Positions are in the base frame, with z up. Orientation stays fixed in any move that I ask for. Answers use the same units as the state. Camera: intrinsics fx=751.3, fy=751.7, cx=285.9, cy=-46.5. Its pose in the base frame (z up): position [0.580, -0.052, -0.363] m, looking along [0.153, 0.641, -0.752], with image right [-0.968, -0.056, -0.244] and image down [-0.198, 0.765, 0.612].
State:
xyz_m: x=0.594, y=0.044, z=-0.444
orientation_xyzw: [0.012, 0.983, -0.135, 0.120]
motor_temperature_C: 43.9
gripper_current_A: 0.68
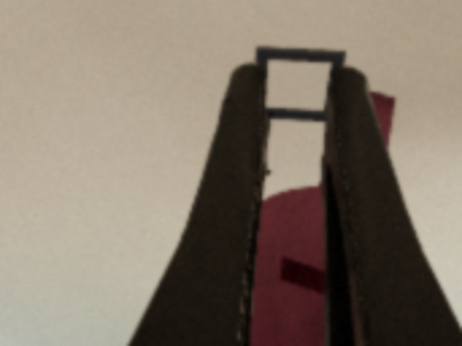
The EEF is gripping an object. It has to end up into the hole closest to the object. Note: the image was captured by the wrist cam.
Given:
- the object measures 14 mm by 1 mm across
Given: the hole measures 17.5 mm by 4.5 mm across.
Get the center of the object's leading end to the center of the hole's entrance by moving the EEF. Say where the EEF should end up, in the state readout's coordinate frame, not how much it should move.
x=0.584, y=0.079, z=-0.435

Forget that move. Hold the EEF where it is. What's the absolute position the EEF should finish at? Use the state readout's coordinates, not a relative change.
x=0.594, y=0.044, z=-0.444
